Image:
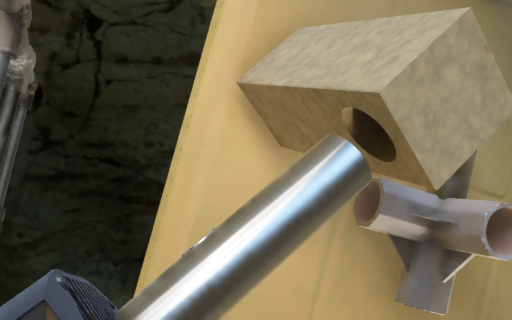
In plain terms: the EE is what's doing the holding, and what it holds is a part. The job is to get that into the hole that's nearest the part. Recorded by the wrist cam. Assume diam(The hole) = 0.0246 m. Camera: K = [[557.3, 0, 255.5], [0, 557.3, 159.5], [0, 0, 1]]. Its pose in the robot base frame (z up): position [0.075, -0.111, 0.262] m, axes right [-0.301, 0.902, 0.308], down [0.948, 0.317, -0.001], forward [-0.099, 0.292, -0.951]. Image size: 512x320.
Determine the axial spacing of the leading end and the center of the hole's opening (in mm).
13 mm

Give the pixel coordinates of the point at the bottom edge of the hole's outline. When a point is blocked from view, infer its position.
(393, 160)

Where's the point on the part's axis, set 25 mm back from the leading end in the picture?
(294, 205)

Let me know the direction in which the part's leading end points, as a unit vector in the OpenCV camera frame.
[0.73, -0.60, 0.32]

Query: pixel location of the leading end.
(347, 159)

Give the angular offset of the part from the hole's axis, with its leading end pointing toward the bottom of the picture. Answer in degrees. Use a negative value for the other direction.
2

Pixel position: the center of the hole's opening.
(368, 135)

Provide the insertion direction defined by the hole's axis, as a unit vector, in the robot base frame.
[-0.86, 0.52, 0.00]

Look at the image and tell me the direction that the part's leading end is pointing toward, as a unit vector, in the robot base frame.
[-0.82, 0.57, -0.08]

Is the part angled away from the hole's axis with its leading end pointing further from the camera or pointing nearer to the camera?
Further

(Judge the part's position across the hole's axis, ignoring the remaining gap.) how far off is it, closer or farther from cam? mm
closer, 3 mm

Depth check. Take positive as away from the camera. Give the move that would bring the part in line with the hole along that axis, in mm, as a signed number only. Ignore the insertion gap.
+3

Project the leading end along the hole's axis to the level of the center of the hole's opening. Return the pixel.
(372, 135)

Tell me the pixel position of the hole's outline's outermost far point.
(358, 144)

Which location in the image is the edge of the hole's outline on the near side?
(379, 124)
